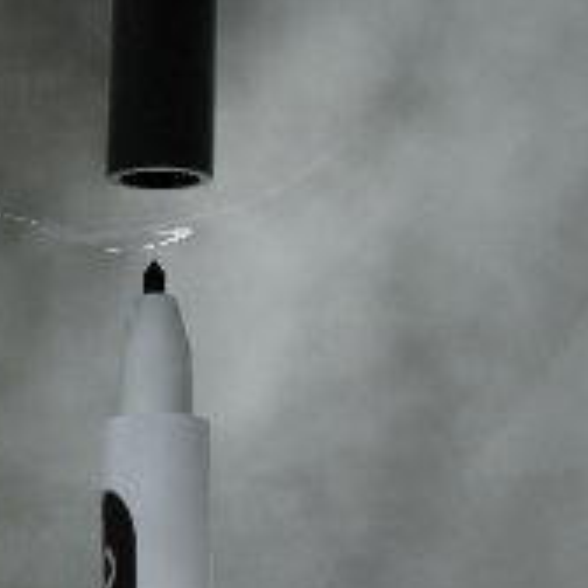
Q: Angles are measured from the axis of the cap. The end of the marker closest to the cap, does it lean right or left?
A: It leans left.
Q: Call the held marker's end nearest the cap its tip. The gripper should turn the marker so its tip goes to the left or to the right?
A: So the tip goes to the right.
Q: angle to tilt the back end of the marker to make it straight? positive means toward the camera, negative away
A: -6.6°
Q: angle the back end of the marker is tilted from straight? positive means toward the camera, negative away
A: +6.6°
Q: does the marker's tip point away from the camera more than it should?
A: yes
